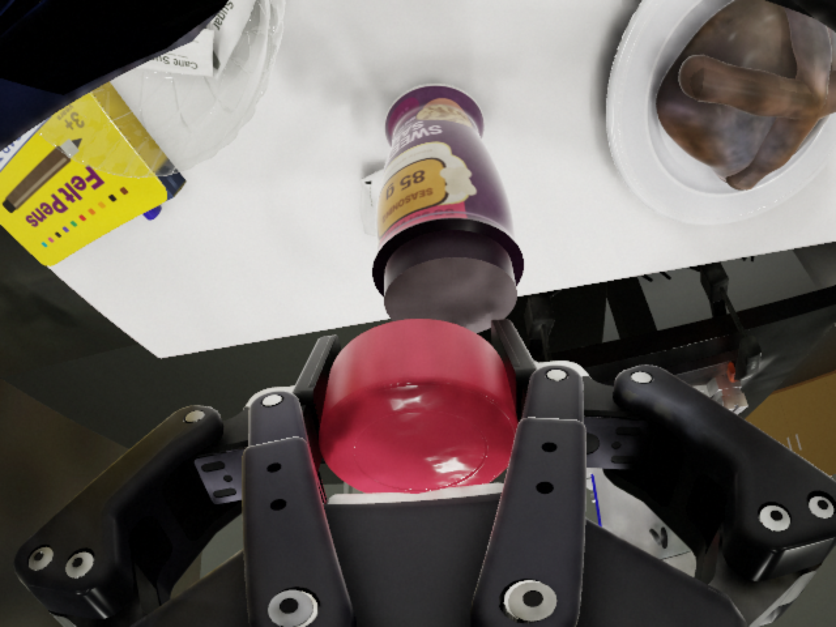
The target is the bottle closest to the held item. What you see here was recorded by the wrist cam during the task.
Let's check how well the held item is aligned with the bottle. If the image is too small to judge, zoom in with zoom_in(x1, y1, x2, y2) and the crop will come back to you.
zoom_in(260, 190, 580, 510)
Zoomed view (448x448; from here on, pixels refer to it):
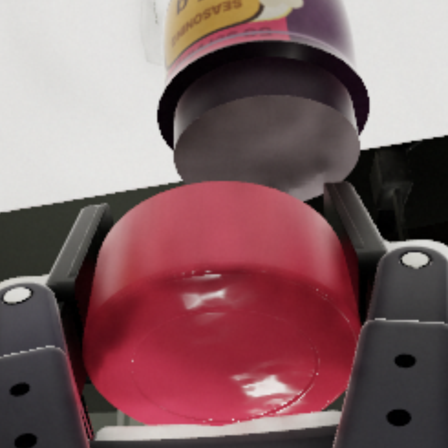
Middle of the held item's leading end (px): x=221, y=282
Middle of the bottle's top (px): x=267, y=158
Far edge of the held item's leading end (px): x=229, y=359
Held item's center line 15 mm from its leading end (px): x=223, y=340
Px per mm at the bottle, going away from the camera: 2.6
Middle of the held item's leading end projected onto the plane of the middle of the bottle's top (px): x=218, y=161
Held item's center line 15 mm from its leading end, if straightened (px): x=222, y=354

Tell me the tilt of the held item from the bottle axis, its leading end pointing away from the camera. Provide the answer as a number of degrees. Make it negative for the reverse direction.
21.5

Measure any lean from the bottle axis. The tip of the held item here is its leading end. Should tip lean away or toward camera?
toward

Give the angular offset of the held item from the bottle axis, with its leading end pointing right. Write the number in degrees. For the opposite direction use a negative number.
-1.3
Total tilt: 21.5°
